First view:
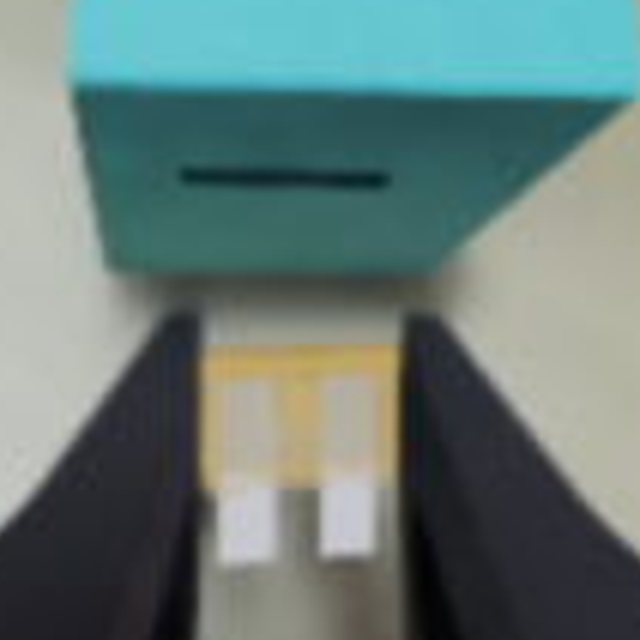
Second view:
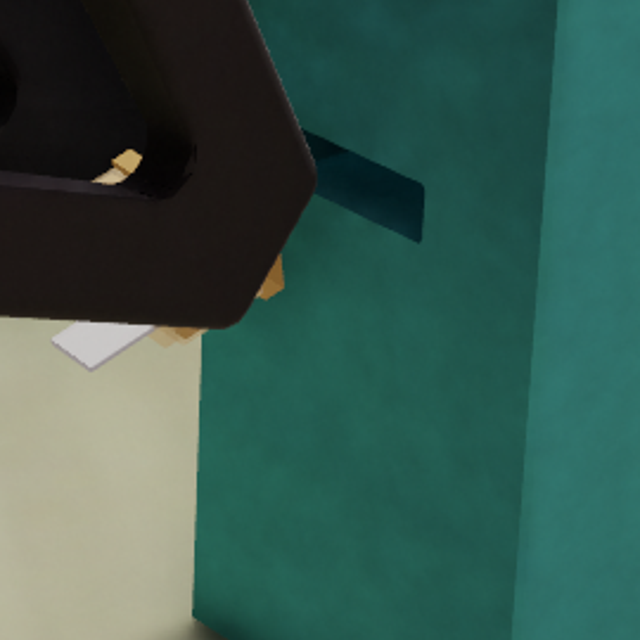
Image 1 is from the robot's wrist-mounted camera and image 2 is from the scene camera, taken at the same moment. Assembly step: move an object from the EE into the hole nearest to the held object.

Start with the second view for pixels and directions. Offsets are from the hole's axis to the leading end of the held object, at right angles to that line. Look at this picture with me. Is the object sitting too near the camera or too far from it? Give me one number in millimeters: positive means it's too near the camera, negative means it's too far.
+1.0 mm
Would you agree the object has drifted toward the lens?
Yes
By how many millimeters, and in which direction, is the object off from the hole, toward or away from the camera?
1.0 mm toward the camera
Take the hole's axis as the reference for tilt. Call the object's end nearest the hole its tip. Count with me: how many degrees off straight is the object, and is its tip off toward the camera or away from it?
7 degrees, toward the camera.
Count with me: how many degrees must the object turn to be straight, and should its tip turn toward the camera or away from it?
7 degrees, away from the camera.
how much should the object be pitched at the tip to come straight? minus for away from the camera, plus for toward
-7°
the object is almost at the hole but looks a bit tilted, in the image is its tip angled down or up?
its tip is angled up.
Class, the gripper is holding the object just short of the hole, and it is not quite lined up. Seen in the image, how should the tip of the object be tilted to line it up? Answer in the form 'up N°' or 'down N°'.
down 16°
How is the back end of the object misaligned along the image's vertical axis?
Tilted down
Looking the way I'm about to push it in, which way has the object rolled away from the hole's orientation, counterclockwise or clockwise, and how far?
Clockwise, 9°.
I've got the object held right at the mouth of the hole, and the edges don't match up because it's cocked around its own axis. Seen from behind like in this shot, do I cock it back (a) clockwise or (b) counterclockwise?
b
